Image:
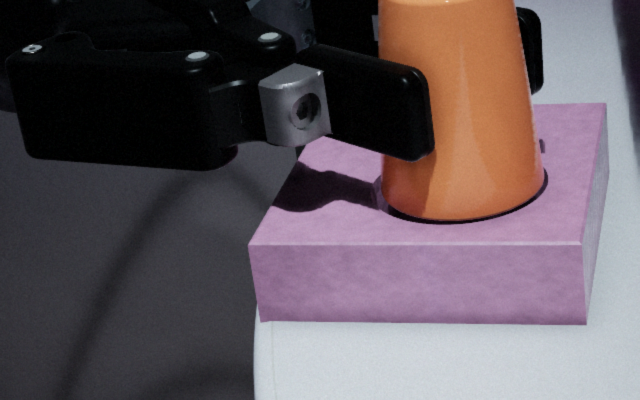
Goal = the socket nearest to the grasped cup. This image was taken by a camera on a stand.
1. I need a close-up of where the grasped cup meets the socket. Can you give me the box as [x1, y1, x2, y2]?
[260, 0, 640, 380]
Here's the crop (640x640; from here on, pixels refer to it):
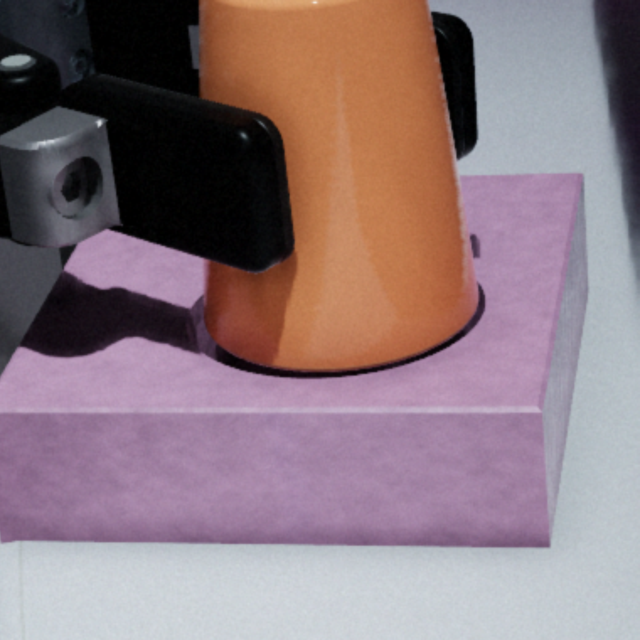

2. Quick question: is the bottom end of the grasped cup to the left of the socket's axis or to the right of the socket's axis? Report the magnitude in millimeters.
Right, 1 mm

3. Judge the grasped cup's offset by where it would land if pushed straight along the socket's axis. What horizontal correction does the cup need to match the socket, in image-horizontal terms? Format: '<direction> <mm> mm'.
left 1 mm

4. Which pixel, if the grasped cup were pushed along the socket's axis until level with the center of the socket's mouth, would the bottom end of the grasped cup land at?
(341, 315)

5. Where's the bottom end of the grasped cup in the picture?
(340, 308)

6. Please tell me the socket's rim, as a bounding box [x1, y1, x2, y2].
[186, 248, 485, 378]

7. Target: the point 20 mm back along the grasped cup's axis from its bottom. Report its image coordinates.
(329, 184)

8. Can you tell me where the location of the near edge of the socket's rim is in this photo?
(340, 377)

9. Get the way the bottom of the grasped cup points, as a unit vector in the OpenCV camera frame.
[0.13, 0.88, 0.45]

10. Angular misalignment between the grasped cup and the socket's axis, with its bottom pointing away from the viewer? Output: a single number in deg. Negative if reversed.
1.4

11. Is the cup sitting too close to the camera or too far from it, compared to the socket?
Too close

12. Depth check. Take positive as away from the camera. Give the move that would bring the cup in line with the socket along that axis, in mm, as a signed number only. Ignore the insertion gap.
+2

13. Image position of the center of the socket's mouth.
(334, 310)

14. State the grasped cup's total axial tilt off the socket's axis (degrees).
1.4 degrees
